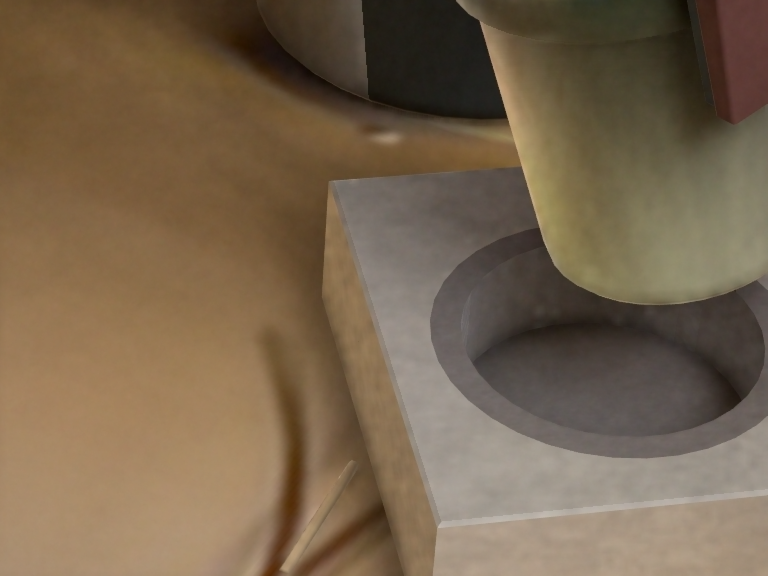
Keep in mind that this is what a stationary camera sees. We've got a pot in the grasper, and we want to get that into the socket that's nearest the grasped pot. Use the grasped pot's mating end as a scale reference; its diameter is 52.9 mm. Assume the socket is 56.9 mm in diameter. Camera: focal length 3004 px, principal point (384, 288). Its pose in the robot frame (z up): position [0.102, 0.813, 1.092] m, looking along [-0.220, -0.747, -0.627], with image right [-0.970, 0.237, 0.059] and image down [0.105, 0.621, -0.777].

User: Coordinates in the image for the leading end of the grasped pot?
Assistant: (679, 234)
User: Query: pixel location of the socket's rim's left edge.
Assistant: (462, 312)
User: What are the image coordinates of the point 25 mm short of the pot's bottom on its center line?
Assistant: (661, 122)
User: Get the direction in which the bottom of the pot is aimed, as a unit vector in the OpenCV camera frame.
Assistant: [0.19, 0.81, 0.55]
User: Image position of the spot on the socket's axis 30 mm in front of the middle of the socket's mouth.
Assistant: (630, 207)
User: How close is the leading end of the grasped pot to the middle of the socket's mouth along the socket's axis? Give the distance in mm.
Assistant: 12.6 mm
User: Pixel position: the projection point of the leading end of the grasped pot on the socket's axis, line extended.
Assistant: (620, 282)
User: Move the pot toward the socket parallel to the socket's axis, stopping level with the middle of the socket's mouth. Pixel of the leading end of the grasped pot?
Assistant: (671, 286)
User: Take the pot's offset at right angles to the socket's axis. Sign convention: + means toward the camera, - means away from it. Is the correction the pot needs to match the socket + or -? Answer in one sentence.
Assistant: The correction is +.
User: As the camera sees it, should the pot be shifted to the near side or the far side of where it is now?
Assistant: the near side
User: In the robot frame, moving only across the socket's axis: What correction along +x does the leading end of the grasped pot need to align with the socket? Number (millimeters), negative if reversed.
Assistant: 15.4
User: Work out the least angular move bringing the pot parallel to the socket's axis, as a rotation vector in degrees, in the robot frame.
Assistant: [-8, -13, 0]
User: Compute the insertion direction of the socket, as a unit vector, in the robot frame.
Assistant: [0.00, 0.00, -1.00]
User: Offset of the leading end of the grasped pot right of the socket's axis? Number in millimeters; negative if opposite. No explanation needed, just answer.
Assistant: 9.6
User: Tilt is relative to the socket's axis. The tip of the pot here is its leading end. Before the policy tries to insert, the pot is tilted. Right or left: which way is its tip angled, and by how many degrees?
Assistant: Right, 15 degrees
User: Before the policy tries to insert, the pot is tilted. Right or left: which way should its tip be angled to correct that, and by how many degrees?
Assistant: Left, 15 degrees
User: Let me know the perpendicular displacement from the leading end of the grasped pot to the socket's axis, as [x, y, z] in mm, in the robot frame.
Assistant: [15.4, 12.0, 0.0]
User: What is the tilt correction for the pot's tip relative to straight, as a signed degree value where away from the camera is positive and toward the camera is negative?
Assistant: +3°
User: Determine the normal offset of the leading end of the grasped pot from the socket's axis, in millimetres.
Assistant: 19.6
